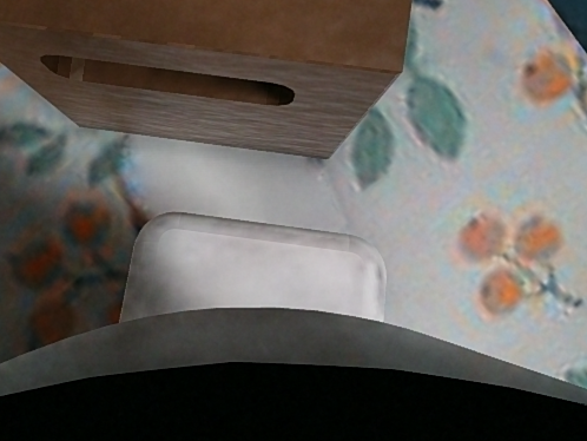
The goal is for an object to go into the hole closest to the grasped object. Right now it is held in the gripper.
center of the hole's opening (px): (168, 81)
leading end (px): (264, 229)
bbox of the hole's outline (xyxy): [41, 55, 295, 105]
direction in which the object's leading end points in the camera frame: [0.14, -0.93, 0.34]
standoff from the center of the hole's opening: 37.6 mm
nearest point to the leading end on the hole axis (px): (150, 214)
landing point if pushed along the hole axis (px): (283, 93)
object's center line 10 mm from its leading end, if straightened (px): (259, 265)

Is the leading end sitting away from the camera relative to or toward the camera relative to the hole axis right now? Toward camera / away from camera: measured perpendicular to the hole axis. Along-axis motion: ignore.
toward

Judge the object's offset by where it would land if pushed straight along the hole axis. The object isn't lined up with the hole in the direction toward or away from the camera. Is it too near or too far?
Too near

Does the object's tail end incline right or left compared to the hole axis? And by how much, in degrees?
1° left

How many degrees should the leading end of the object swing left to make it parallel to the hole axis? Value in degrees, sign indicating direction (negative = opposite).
1

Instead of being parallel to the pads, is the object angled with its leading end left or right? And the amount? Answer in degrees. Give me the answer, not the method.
0°

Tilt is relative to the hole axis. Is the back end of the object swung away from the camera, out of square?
No

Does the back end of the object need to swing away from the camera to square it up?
Yes
